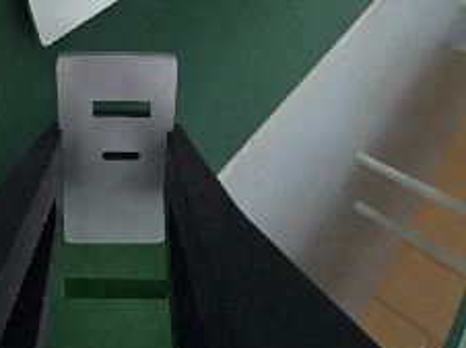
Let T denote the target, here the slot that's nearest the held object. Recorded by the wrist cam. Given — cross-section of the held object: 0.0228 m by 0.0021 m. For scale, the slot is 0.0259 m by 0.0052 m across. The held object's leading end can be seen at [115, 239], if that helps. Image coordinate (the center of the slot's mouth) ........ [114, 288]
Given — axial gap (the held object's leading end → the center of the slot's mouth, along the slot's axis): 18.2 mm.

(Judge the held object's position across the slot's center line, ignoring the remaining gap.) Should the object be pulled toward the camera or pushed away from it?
pushed

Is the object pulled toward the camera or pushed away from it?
pulled

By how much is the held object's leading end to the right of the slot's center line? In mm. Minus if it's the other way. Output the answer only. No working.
0.2

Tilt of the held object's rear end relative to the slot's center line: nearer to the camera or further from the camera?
Nearer

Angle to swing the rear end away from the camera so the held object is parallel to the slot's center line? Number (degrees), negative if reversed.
7
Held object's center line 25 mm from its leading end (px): [116, 157]
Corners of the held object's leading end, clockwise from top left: [66, 234], [164, 234], [164, 243], [65, 243]
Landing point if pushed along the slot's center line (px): [115, 298]
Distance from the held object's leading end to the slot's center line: 2.7 mm
